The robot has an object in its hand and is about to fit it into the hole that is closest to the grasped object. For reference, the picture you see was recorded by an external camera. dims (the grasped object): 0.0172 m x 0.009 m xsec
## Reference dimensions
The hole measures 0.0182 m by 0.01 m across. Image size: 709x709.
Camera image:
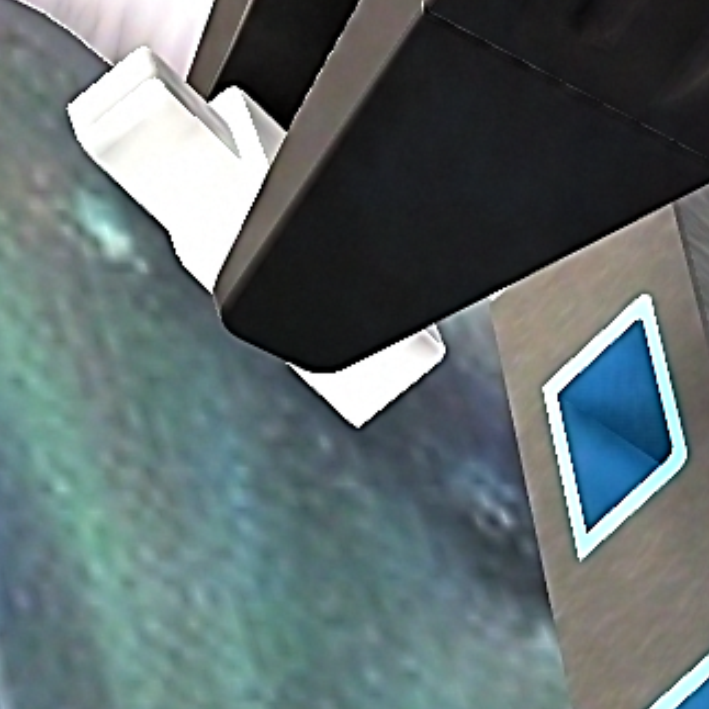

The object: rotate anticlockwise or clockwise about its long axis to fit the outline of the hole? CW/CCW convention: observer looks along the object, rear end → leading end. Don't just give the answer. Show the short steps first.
Across its leading end, its midline runs from (340, 374) to (430, 302)
Matched to the hole, that would run from (339, 370) to (431, 306)
So it's rolled about 7° anticlockwise
Final answer: Clockwise
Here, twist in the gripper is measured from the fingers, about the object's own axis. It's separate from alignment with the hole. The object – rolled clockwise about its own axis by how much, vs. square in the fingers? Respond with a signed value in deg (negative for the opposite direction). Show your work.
Across its leading end, its midline runs from (340, 374) to (430, 302)
Square in the fingers, that would run from (341, 375) to (430, 301)
So it's rolled about 1° clockwise
Final answer: 1
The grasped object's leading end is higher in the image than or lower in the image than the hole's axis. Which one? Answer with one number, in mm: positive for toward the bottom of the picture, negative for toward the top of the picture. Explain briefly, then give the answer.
Leading end at (385, 338), hole at (614, 422)
Gap along the axis ≈ 22.2 mm
Pushed straight in, it lands at (593, 477)
Its miss has a component of 56.5 px toward the bottom of the picture
Scale that way ≈ 12.71 px/mm
Offset = 56.5 / 12.71 = 4.4 mm
Final answer: 4.4
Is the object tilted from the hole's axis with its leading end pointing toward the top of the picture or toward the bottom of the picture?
Down
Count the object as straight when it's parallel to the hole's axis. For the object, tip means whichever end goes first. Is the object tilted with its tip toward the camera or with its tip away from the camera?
It's tilted 4° with its tip away from the camera.
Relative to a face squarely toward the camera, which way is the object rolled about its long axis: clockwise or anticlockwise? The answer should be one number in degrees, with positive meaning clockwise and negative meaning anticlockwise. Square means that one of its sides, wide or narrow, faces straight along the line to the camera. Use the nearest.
14
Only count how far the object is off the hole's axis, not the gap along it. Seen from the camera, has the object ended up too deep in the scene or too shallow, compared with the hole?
Too shallow
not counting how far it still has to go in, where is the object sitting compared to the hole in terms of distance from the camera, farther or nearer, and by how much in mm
nearer, 2.1 mm
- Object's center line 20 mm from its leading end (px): (220, 181)
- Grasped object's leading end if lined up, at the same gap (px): (407, 283)
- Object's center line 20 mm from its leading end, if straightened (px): (189, 208)
